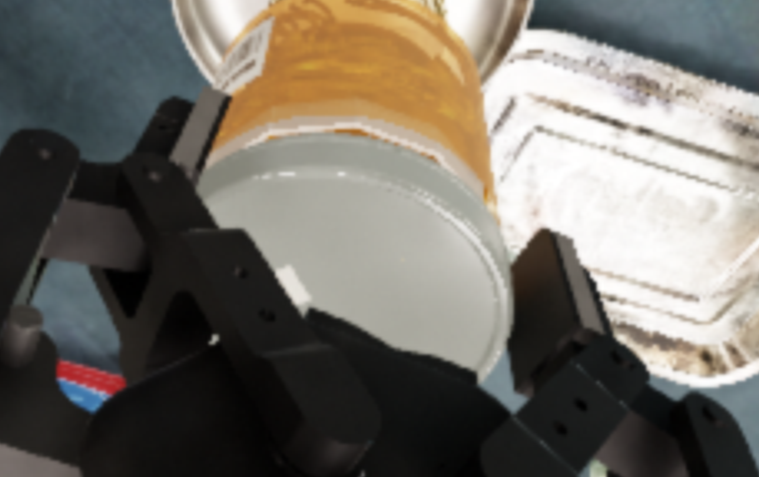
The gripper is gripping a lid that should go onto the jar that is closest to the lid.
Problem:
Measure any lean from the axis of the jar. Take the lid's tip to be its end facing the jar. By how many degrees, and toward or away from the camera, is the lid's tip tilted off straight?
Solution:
4 degrees, away from the camera.
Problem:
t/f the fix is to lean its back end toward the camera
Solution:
false
